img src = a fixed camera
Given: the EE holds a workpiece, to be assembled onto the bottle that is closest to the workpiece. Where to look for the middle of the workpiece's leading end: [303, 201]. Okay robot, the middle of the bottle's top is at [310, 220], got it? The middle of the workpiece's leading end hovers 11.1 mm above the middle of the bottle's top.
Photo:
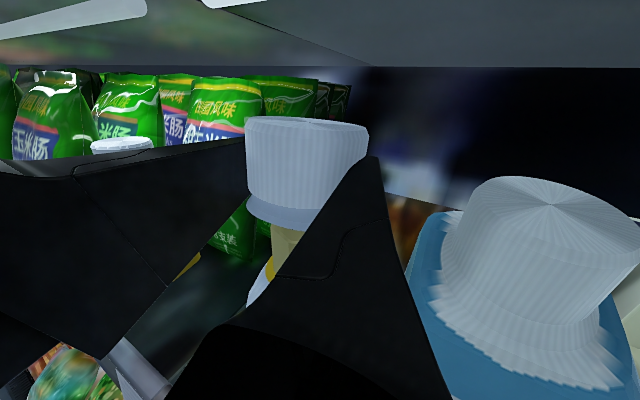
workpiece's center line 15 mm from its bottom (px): [306, 159]
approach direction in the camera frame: [-0.04, 0.88, 0.47]
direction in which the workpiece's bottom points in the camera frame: [-0.09, 0.91, 0.41]
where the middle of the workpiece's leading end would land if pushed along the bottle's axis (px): [303, 227]

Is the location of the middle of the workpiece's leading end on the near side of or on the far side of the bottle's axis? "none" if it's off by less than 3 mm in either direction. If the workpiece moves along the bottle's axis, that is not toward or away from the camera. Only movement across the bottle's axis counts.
near side

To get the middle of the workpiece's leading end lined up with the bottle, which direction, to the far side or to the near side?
far side

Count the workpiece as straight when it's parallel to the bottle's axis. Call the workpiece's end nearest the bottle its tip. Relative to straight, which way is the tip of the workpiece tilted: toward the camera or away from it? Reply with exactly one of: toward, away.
toward

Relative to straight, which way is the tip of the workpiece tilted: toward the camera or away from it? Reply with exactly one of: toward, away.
toward

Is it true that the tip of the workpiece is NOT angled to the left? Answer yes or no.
no
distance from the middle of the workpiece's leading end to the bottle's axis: 5.4 mm
